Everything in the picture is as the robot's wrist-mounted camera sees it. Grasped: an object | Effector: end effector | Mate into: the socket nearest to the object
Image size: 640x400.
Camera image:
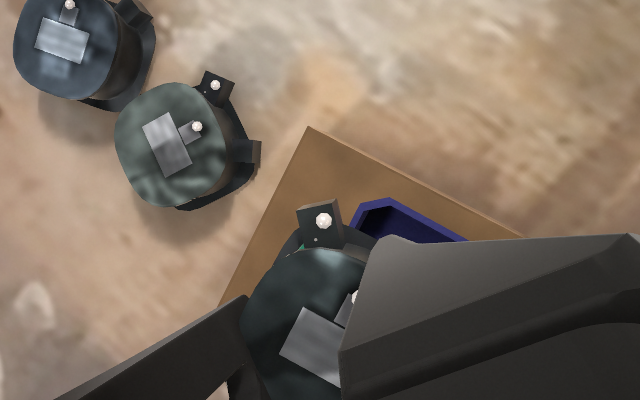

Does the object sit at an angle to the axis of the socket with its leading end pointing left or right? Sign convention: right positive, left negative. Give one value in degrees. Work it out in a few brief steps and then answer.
Leading end at (350, 308)
20 mm back along its center line: (339, 342)
If it were straight, that would be at (331, 334)
The difference has a component of 7.6 px right
At about 5.77 px/mm, that's 7.6 / 5.77 = 1.3 mm
Its tail end leans asin(1.3 / 20) = 4° that way, so its leading end points left
=> -4
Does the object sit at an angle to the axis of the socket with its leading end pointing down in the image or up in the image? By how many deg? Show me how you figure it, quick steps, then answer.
Leading end at (350, 308)
20 mm back along its center line: (339, 342)
If it were straight, that would be at (331, 334)
The difference has a component of 7.5 px down in the image
At about 5.79 px/mm, that's 7.5 / 5.79 = 1.3 mm
Its tail end leans asin(1.3 / 20) = 4° that way, so its leading end points up in the image
=> up, 4°
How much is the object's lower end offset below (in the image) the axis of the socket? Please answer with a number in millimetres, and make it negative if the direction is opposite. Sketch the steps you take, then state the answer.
Leading end at (350, 308), socket at (399, 294)
Gap along the axis ≈ 36.6 mm
Pushed straight in, it lands at (372, 278)
Its miss has a component of 15.0 px up in the image
Scale that way ≈ 3.79 px/mm
Offset = 15.0 / 3.79 = 4.0 mm
=> -4.0
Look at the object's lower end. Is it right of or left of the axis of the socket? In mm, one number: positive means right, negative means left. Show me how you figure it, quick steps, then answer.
Leading end at (350, 308), socket at (399, 294)
Gap along the axis ≈ 36.6 mm
Pushed straight in, it lands at (372, 278)
Its miss has a component of 27.2 px left
Scale that way ≈ 3.82 px/mm
Offset = 27.2 / 3.82 = 7.1 mm
=> -7.1
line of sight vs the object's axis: 17°
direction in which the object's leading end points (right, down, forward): [0.15, -0.11, 0.98]
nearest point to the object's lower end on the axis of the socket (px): (385, 330)
